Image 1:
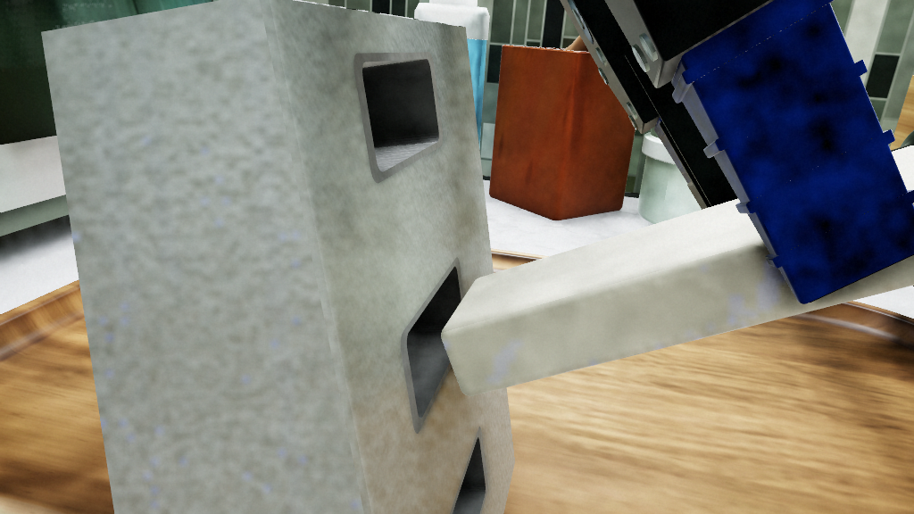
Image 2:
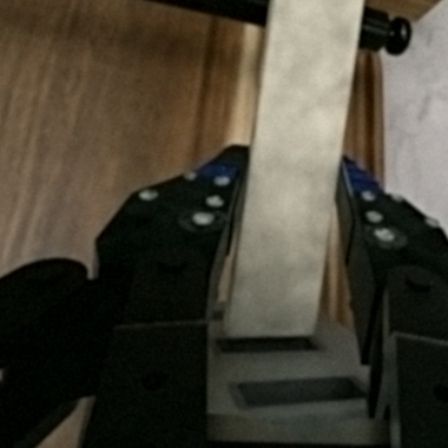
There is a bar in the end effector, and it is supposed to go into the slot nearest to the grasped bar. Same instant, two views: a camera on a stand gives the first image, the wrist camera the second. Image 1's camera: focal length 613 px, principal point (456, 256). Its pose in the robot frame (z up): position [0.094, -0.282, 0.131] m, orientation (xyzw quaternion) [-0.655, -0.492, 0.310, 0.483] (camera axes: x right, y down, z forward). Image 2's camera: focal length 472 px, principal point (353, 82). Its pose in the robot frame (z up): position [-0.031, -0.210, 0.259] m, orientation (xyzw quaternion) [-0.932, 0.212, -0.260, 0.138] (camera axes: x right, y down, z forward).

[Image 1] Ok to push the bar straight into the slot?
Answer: Not yet. Tilt the bar's back end 14 degrees down in the image and 3 degrees away from the camera, pivoting on its leading end. Twist it 5 degrees counterclockwise, as seen from its back end. Then push it straight in.
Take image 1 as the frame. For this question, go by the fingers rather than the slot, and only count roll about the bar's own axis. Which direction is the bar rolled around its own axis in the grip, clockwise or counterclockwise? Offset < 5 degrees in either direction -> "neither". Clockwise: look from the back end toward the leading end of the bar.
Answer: counterclockwise
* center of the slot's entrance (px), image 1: (440, 333)
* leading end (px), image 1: (467, 332)
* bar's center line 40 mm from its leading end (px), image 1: (708, 264)
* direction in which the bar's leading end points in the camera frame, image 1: [-0.92, 0.29, 0.27]
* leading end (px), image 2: (268, 329)
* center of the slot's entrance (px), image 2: (267, 344)
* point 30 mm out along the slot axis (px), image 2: (279, 251)
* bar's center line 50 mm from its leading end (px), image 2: (290, 184)
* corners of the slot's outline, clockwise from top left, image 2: (215, 339), (306, 337), (320, 350), (222, 353)
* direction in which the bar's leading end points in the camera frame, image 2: [-0.15, 0.99, 0.00]
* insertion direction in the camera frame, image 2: [-0.10, 0.97, -0.24]
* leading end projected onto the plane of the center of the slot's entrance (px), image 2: (266, 344)
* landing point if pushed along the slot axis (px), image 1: (440, 332)
